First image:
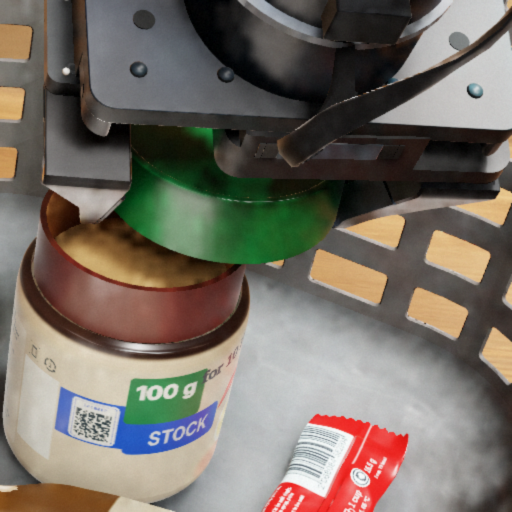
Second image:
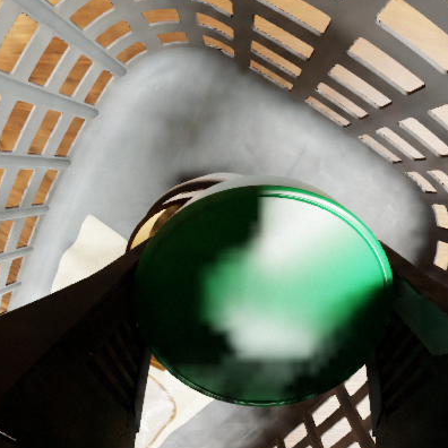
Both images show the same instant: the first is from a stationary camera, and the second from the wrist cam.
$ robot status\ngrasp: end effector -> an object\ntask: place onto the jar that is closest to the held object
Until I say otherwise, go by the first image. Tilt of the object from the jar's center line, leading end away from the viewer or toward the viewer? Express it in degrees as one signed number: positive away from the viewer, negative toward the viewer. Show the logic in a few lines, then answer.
Leading end at (219, 186)
10 mm back along its center line: (225, 157)
If it were straight, that would be at (225, 157)
The difference has a component of 0.4 px toward the viewer
At about 2.03 px/mm, that's 0.4 / 2.03 = 0.2 mm
Its rear end leans asin(0.2 / 10) = 1° that way, so its leading end points away from the viewer
Answer: 1
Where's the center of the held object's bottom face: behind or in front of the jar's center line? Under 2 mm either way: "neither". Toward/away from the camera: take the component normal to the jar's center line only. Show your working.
The first image: leading end at (219, 186), jar at (146, 223)
The second image: leading end at (262, 284), jar at (203, 281)
Let g be the gap along the axis, d the offset away from the first image's camera, and s the offset to the right in the first image
s ≈ 17.9 mm
In the first image it looks 13.6 mm out along the axis: 0.8 g + 0.6 d - 0.01 s = 13.6
In the second image it looks -5.5 mm out along the axis: 0.43 g - 0.9 d - 0.09 s = -5.5
Solving: g = 10.3 mm, d = 9.2 mm
Answer: behind
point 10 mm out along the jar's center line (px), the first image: (151, 194)
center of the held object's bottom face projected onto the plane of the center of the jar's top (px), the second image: (262, 272)
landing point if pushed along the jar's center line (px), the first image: (213, 216)
